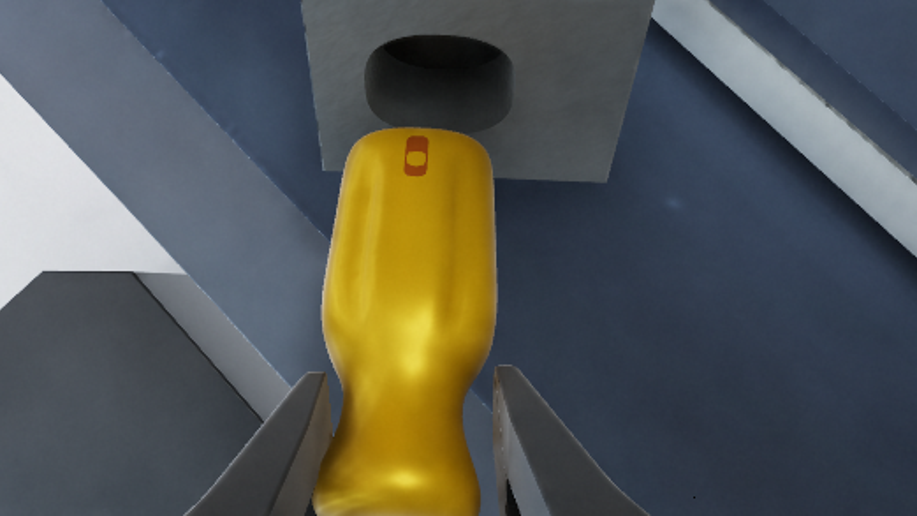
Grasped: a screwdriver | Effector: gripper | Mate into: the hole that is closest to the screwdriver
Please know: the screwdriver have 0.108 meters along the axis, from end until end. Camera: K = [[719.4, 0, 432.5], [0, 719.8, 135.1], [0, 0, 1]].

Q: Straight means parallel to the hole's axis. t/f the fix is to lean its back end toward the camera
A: true
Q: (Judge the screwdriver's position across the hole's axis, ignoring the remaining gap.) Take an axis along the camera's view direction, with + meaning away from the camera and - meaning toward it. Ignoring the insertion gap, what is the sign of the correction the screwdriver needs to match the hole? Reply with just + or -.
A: -
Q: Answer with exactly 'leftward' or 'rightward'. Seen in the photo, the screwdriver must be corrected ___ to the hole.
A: rightward
